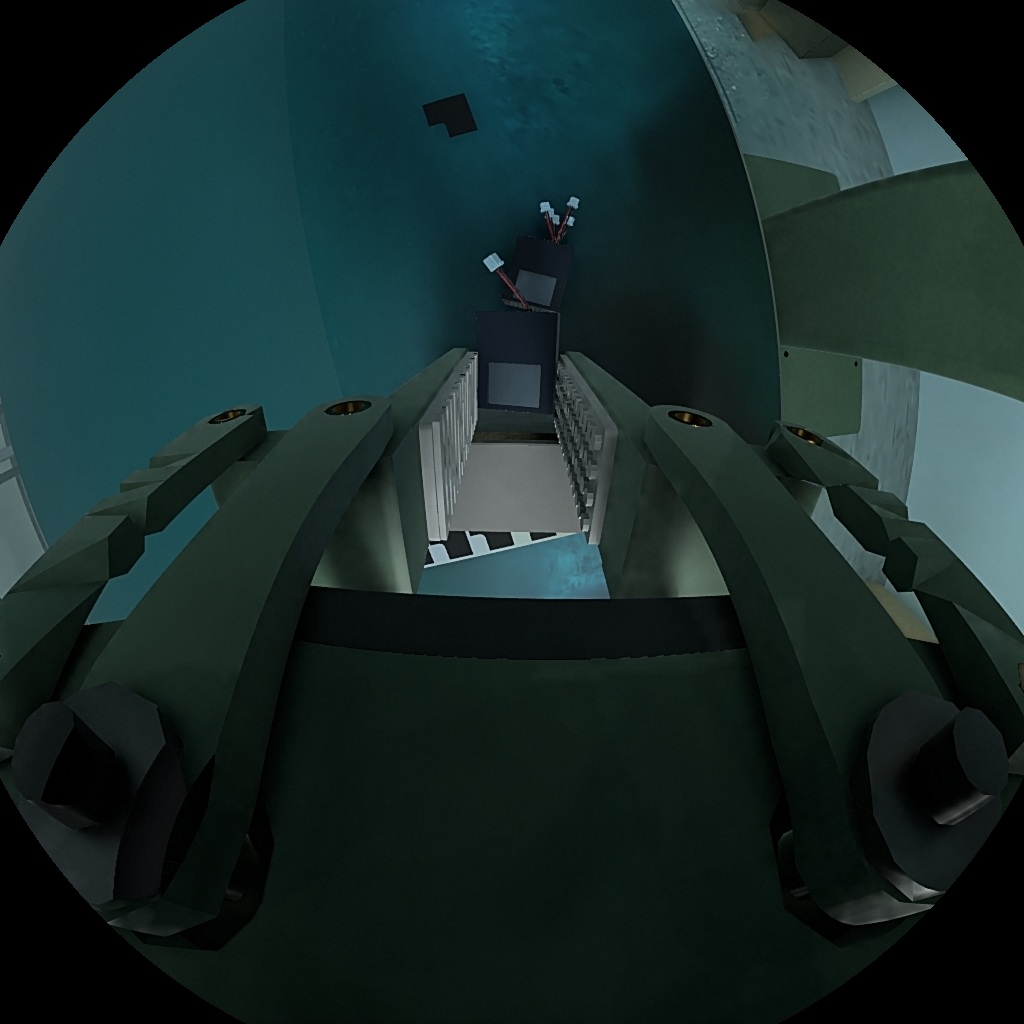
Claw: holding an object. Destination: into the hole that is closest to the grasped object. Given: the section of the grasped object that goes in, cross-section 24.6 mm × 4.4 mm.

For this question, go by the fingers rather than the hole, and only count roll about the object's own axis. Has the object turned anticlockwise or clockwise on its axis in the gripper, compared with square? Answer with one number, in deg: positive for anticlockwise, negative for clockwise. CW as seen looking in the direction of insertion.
-16.4
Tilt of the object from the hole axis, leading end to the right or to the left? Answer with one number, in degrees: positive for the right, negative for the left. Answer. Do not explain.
-1.0
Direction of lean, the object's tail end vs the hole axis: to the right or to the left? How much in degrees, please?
right, 1.0°
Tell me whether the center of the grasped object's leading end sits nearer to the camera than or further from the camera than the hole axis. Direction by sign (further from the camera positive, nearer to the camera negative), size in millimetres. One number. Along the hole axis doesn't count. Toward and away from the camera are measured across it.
-8
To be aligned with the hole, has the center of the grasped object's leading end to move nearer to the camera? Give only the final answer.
no
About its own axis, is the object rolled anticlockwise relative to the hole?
no
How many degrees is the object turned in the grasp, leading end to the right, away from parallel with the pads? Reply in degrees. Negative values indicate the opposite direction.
0.0
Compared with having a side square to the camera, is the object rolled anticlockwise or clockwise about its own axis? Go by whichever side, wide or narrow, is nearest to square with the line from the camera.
clockwise
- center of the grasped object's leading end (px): (514, 409)
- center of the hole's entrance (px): (515, 436)
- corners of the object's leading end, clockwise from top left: (475, 408), (480, 405), (555, 412), (552, 415)
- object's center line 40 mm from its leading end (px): (519, 280)
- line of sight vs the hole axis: 76.4°
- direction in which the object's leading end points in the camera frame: [-0.03, 0.90, 0.44]
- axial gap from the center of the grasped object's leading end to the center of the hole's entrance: 10 mm
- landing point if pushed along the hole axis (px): (514, 441)
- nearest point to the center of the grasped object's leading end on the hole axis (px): (516, 405)
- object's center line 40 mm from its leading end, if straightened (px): (516, 280)
